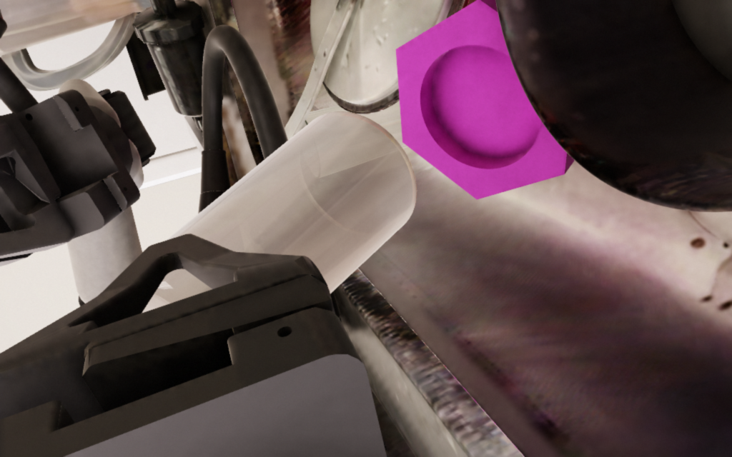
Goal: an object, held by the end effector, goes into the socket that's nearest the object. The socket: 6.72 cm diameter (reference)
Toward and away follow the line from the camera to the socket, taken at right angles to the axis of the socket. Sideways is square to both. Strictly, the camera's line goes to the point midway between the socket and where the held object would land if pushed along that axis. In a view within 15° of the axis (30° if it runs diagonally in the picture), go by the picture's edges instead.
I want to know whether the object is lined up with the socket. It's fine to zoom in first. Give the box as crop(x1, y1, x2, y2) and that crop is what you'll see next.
crop(210, 0, 640, 430)
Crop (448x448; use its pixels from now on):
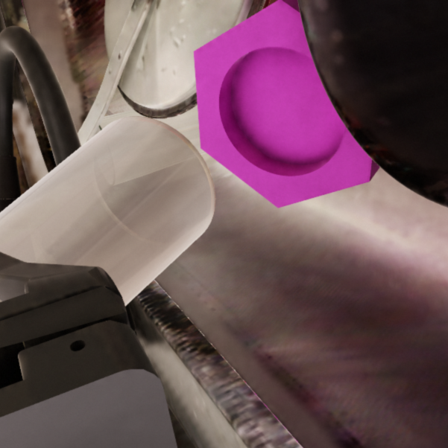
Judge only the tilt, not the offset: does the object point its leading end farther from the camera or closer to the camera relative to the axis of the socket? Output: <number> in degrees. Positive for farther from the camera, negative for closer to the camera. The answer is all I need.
5
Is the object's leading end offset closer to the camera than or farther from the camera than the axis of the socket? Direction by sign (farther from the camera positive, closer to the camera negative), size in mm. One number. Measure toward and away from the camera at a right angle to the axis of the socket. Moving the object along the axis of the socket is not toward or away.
19.9
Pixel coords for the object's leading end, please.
(151, 183)
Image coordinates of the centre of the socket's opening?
(278, 115)
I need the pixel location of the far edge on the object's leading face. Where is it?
(114, 216)
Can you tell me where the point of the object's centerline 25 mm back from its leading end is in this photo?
(120, 211)
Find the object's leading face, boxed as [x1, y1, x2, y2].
[91, 115, 216, 245]
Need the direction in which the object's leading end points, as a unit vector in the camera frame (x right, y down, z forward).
[0.48, -0.51, 0.71]
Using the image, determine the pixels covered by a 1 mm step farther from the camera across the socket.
1.8
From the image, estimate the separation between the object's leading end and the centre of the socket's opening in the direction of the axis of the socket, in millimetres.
77.6
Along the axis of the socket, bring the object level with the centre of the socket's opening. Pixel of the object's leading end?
(236, 115)
